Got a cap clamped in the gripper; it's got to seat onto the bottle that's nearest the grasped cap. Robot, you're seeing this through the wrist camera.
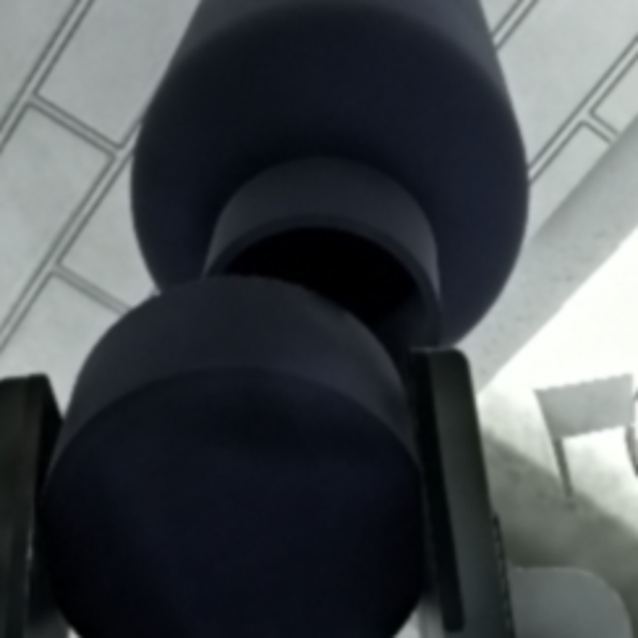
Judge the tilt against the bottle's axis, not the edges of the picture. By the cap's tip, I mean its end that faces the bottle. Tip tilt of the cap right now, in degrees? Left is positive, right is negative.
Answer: +5°
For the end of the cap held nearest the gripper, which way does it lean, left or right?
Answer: right
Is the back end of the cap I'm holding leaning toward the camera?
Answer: Yes.
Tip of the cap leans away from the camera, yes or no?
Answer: Yes
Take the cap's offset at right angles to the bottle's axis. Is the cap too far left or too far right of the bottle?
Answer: left
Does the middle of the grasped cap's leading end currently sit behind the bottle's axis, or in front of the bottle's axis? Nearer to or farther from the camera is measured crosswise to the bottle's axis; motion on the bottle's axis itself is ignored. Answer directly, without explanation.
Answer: in front
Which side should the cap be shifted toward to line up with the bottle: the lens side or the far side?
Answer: the far side
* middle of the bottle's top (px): (317, 326)
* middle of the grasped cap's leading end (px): (238, 433)
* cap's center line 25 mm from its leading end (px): (235, 542)
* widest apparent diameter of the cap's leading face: 339 px
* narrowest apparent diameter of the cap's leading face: 300 px
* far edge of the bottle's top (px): (301, 429)
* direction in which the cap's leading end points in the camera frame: [0.06, -0.42, 0.91]
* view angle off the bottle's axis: 30°
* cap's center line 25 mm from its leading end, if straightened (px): (214, 564)
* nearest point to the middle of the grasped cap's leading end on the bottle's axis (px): (304, 454)
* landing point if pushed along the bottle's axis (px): (261, 308)
